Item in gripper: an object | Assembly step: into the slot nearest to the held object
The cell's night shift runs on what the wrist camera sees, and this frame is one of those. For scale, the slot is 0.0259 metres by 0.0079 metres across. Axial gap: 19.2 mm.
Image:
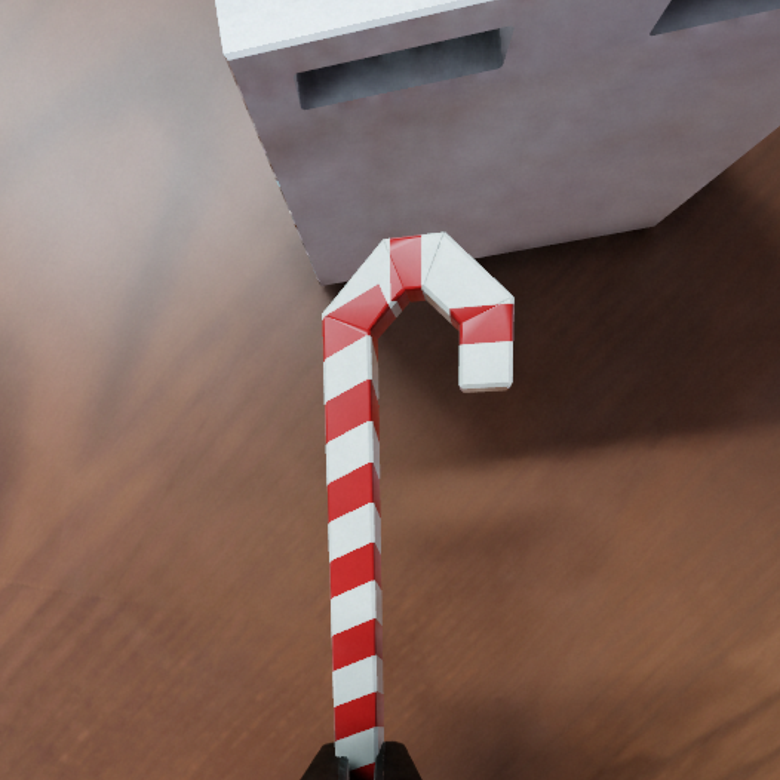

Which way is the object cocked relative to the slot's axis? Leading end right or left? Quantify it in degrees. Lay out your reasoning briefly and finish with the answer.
Leading end at (416, 242)
50 mm back along its center line: (417, 612)
If it were straight, that would be at (457, 609)
The difference has a component of 39.7 px left
At about 6.99 px/mm, that's 39.7 / 6.99 = 5.7 mm
Its back end leans asin(5.7 / 50) = 7° that way, so its leading end points right
=> 7° right
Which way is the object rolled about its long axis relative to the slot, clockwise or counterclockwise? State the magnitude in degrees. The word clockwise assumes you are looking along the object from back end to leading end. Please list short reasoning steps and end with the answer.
Across its leading end, its midline runs from (375, 247) to (458, 238)
Matched to the slot, that would run from (375, 245) to (457, 240)
So it's rolled about 9° counterclockwise
=> 9° counterclockwise
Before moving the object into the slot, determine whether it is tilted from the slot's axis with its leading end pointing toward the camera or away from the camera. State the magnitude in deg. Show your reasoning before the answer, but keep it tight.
If it were straight, the object would be seen about 73° from end-on
It's seen about 72° from end-on
Its back end leans 73 - 72 = 1° toward the camera, so its leading end points away from the camera
=> 1° away
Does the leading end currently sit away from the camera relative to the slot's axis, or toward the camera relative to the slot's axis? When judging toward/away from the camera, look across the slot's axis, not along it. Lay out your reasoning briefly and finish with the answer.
Leading end at (416, 242), slot at (400, 71)
Gap along the axis ≈ 19.2 mm
Pushed straight in, it lands at (397, 80)
Its miss has a component of 8.2 px away from the camera
Scale that way ≈ 4.79 px/mm
Offset = 8.2 / 4.79 = 1.7 mm
=> away
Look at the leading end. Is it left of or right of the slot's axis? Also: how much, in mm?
0.5 mm left
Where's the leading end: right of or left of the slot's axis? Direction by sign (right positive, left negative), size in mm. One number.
-0.5
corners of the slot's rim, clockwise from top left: (292, 74), (515, 24), (501, 68), (301, 110)
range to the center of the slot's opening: 9.3 cm
